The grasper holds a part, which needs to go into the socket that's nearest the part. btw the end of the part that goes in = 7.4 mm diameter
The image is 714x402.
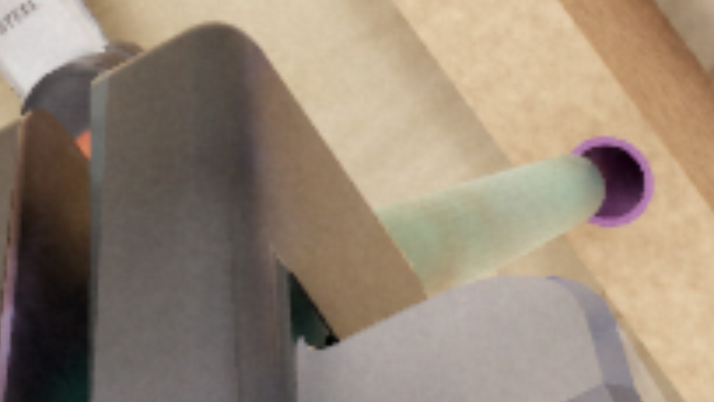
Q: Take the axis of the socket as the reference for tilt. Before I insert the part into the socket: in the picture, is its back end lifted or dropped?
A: Lifted

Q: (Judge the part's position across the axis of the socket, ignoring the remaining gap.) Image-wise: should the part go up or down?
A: Up

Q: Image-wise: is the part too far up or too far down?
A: Too far down

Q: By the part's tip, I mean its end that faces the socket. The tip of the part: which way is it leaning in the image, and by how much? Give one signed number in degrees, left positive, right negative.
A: 2°

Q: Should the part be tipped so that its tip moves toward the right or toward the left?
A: Its tip should move toward the right.

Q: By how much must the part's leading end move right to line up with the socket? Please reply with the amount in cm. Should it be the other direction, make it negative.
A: 0.36

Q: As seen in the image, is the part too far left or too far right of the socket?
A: Too far left
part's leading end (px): (571, 188)
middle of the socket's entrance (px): (607, 181)
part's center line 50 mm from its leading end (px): (497, 217)
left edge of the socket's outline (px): (569, 179)
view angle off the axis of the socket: 17°
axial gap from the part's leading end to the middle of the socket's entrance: 0.10 cm
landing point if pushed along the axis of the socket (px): (573, 186)
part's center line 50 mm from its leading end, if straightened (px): (475, 334)
